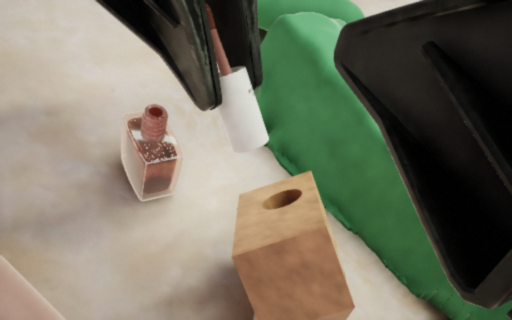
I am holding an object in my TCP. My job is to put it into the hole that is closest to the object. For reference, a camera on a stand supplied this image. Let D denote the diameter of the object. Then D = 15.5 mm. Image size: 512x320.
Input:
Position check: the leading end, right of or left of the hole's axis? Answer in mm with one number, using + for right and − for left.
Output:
-4
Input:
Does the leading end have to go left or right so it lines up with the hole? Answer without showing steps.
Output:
Right
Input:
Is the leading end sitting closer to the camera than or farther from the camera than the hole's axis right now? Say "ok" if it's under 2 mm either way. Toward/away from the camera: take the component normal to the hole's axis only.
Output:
Farther
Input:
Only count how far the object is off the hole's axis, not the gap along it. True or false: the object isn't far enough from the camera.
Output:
False
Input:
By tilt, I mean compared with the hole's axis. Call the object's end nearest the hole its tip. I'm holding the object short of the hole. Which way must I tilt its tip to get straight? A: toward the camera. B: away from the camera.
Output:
A
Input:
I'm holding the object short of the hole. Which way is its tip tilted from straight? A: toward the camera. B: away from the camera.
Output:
B
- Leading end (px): (251, 145)
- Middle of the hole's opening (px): (281, 199)
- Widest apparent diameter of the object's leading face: 38 px
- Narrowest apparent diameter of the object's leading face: 11 px
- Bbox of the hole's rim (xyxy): [261, 189, 302, 209]
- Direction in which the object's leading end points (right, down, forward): [0.31, 0.90, 0.31]
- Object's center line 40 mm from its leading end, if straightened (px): (215, 51)
